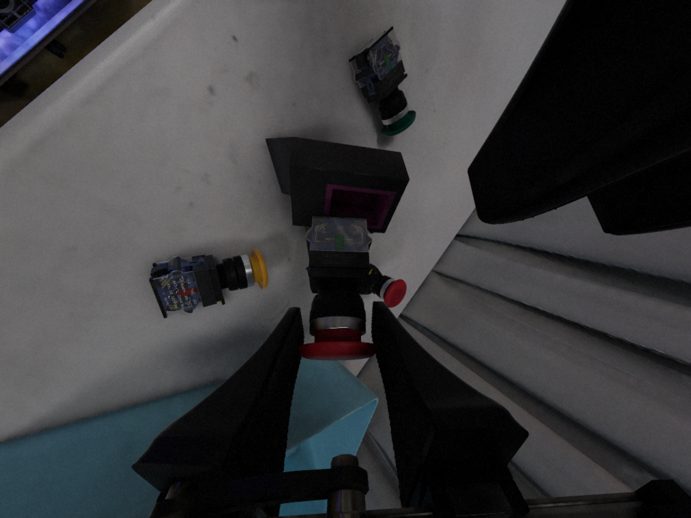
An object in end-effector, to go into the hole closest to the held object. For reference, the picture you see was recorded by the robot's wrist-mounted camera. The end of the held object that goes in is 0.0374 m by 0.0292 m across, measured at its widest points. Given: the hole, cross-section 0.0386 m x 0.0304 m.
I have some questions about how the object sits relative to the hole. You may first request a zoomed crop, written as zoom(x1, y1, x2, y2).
zoom(220, 150, 460, 390)
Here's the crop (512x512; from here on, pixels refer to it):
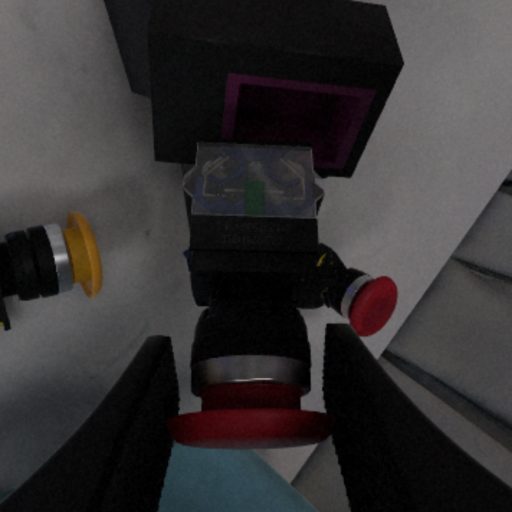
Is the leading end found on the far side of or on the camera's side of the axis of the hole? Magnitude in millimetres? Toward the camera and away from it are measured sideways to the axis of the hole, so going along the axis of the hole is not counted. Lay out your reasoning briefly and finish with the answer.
Leading end at (252, 170), hole at (292, 126)
Gap along the axis ≈ 21.2 mm
Pushed straight in, it lands at (251, 122)
Its miss has a component of 6.7 px towards the camera
Scale that way ≈ 2.27 px/mm
Offset = 6.7 / 2.27 = 3.0 mm
So: camera's side, 3.0 mm
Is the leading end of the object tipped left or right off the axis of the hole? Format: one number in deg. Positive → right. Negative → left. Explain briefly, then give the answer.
Leading end at (252, 170)
50 mm back along its center line: (250, 331)
If it were straight, that would be at (255, 323)
The difference has a component of 6.4 px left
At about 4.0 px/mm, that's 6.4 / 4.0 = 1.6 mm
Its tail end leans asin(1.6 / 50) = 2° that way, so its leading end points right
So: 2
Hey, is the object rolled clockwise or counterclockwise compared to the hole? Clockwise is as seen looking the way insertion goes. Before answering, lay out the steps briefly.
Across its leading end, its midline runs from (198, 168) to (306, 172)
Matched to the hole, that would run from (198, 165) to (305, 175)
So it's rolled about 5° counterclockwise
So: counterclockwise
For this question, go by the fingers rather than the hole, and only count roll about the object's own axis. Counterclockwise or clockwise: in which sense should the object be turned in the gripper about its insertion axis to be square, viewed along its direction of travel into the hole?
Counterclockwise
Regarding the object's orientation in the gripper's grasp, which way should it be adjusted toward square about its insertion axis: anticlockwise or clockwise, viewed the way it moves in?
Anticlockwise
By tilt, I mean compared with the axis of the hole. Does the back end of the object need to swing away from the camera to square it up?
No
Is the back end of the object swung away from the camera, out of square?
Yes
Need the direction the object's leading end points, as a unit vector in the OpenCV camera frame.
[-0.01, -0.88, 0.47]
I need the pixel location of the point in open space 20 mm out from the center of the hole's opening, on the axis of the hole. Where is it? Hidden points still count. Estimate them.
(296, 171)
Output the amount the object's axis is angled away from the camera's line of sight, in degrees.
54°
